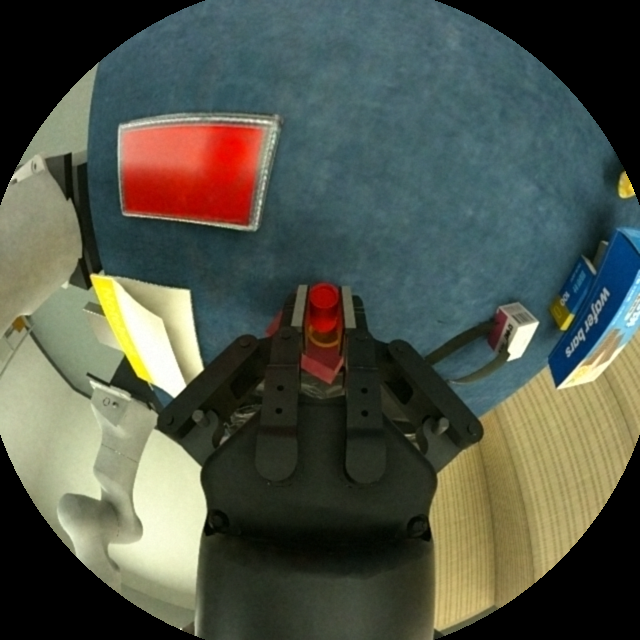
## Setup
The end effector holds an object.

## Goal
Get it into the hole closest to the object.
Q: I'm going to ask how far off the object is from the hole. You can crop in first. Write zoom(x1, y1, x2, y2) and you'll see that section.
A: zoom(280, 270, 380, 370)
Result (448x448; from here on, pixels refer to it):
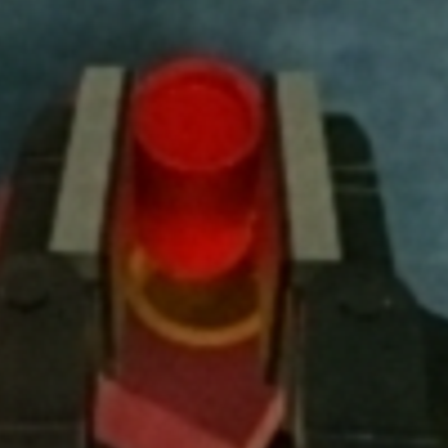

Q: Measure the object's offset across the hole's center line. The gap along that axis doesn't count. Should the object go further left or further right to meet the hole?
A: right

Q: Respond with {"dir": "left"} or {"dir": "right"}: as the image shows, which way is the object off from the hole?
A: {"dir": "left"}

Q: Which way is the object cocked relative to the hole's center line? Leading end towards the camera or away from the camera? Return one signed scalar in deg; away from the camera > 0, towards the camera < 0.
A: 0

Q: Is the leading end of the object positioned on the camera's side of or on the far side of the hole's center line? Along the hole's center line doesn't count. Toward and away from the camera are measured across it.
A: far side

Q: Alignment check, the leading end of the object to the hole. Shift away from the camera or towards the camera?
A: towards

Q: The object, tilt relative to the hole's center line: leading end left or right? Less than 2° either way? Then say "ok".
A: ok

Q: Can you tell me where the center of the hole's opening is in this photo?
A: x=206, y=264

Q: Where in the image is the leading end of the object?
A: x=193, y=227

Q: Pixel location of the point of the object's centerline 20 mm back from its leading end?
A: x=195, y=158

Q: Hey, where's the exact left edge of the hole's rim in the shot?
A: x=134, y=258

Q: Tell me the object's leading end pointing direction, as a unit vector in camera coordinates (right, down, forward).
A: [-0.01, 0.47, 0.88]

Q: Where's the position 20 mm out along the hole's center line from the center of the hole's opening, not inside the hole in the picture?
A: x=212, y=202

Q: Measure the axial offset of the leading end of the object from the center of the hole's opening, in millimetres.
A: 6.6

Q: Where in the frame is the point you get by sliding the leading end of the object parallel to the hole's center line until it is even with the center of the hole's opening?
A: x=192, y=247

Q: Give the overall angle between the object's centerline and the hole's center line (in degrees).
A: 1
